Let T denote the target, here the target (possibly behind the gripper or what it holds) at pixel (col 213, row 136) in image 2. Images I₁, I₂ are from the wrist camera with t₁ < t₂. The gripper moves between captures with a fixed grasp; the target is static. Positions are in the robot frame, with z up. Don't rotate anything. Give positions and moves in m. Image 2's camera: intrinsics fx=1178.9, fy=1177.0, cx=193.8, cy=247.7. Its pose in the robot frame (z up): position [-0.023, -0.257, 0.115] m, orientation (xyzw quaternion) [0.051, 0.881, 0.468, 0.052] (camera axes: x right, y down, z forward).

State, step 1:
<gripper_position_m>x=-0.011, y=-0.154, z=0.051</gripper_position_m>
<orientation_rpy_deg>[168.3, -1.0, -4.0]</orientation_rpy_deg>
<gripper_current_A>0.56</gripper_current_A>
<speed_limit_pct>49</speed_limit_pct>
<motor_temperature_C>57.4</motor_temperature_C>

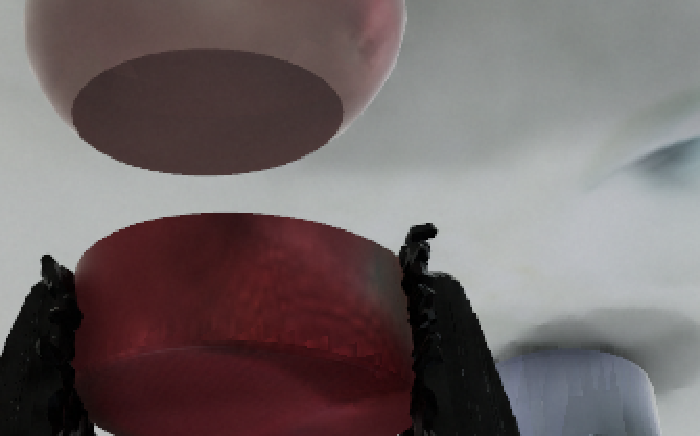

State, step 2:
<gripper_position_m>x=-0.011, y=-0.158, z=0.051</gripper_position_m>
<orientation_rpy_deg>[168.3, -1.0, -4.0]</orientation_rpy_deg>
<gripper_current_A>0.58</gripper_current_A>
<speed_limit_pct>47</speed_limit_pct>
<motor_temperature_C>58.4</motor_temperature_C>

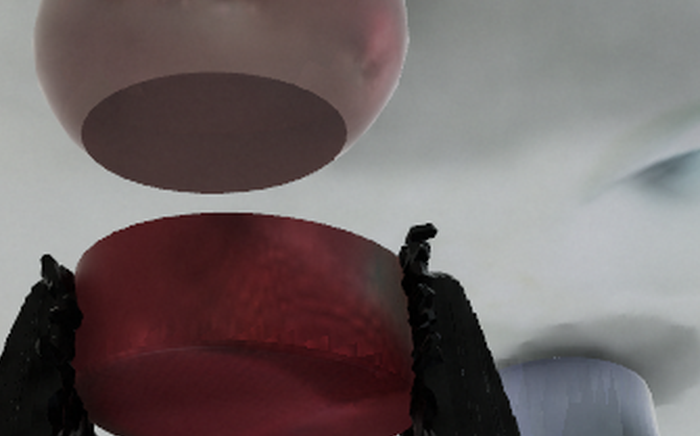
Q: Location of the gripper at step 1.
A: x=-0.011, y=-0.154, z=0.051
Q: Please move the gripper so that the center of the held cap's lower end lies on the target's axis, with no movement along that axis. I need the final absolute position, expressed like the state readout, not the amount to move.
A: x=-0.008, y=-0.164, z=0.051
